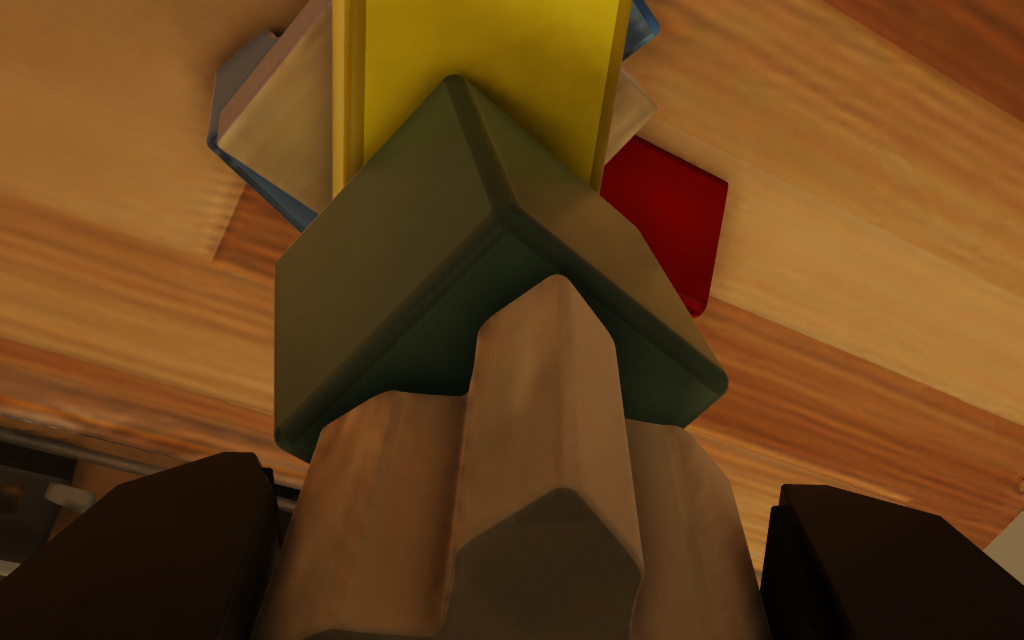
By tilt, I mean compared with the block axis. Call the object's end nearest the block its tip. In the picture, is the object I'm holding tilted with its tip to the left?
No

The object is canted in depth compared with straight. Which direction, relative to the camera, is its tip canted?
Away from the camera

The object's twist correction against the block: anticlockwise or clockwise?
The twist correction is anticlockwise.

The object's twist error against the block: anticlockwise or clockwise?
The twist error is clockwise.

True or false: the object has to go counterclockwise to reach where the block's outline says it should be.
True.
